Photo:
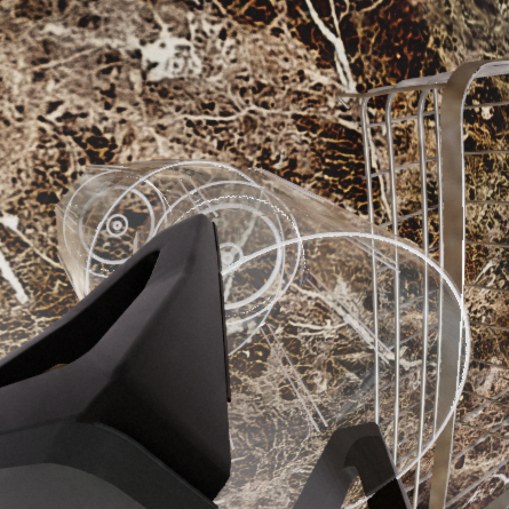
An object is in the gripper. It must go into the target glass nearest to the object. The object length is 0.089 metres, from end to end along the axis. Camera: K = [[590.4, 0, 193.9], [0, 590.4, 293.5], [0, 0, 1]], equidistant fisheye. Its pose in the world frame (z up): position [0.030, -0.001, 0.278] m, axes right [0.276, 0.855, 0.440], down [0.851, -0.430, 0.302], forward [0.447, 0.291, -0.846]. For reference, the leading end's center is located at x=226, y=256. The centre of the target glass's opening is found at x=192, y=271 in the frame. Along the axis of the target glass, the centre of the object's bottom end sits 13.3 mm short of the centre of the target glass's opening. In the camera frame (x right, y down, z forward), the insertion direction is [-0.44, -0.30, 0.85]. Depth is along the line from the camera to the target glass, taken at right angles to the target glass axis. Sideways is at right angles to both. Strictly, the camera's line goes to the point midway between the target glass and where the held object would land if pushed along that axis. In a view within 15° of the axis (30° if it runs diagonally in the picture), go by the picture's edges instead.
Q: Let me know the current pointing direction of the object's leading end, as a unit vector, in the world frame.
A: [-0.03, 0.29, -0.96]
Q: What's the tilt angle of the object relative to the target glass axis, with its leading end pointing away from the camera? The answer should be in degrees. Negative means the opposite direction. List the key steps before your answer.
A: Leading end at x=226, y=256
50 mm back along its center line: x=266, y=323
If it were straight, that would be at x=310, y=299
The difference has a component of 21.6 px toward the camera
At about 2.66 px/mm, that's 21.6 / 2.66 = 8.1 mm
Its back end leans asin(8.1 / 50) = 9° that way, so its leading end points away from the camera
So: 9
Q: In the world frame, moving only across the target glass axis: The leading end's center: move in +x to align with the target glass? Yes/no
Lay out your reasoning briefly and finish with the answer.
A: Move down in the image ≈ 10.9 mm, along [0.63, -0.78, 0.00]
Move away from the camera ≈ -0.8 mm, along [0.78, 0.63, 0.00]
x: 10.9 × 0.63 + -0.8 × 0.78 = 6.2 mm
So: yes
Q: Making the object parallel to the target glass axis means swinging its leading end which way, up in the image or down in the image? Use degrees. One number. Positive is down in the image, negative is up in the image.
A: 14
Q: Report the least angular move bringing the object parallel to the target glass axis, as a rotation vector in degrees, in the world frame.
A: [-17, -1, 0]
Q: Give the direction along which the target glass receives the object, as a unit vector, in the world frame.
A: [0.00, 0.00, -1.00]
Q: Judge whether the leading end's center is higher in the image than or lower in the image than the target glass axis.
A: higher
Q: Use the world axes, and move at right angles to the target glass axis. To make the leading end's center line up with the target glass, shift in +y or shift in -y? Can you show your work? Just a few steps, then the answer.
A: Move down in the image ≈ 10.9 mm, along [0.63, -0.78, 0.00]
Move away from the camera ≈ -0.8 mm, along [0.78, 0.63, 0.00]
y: 10.9 × -0.78 + -0.8 × 0.63 = -9.0 mm
So: -y
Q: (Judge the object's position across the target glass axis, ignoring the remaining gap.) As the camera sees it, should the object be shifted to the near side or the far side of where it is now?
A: the near side
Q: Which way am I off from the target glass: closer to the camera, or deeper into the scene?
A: Deeper into the scene.
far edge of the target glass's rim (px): x=266, y=312
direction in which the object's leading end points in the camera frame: [-0.18, -0.43, 0.88]
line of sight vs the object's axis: 26 deg
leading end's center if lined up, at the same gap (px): x=209, y=282
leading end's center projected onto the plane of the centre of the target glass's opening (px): x=208, y=247
